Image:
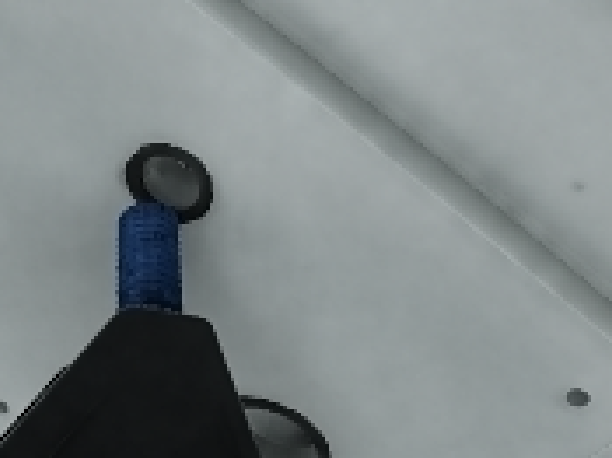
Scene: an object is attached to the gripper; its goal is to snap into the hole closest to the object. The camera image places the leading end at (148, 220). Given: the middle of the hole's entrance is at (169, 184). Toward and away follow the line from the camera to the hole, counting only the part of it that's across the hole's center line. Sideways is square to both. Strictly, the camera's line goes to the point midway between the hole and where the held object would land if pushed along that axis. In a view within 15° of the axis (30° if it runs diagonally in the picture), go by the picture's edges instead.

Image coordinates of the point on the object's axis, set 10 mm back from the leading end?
(146, 280)
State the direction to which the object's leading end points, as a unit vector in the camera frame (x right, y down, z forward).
[-0.04, -0.75, 0.66]
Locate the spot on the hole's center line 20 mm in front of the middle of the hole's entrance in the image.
(102, 272)
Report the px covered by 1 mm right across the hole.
7.5
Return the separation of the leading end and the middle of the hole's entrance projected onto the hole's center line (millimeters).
3.3 mm
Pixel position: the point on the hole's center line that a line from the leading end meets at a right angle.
(158, 197)
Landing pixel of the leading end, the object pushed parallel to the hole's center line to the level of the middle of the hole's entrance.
(158, 206)
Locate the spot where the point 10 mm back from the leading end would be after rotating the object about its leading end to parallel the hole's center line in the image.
(116, 263)
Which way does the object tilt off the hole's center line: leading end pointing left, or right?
left
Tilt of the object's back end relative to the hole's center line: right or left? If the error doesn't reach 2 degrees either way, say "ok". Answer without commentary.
right
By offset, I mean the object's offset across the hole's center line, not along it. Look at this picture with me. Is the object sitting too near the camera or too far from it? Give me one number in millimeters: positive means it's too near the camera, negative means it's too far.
-4.4 mm
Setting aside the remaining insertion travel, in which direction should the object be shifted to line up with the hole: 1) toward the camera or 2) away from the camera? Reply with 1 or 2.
1
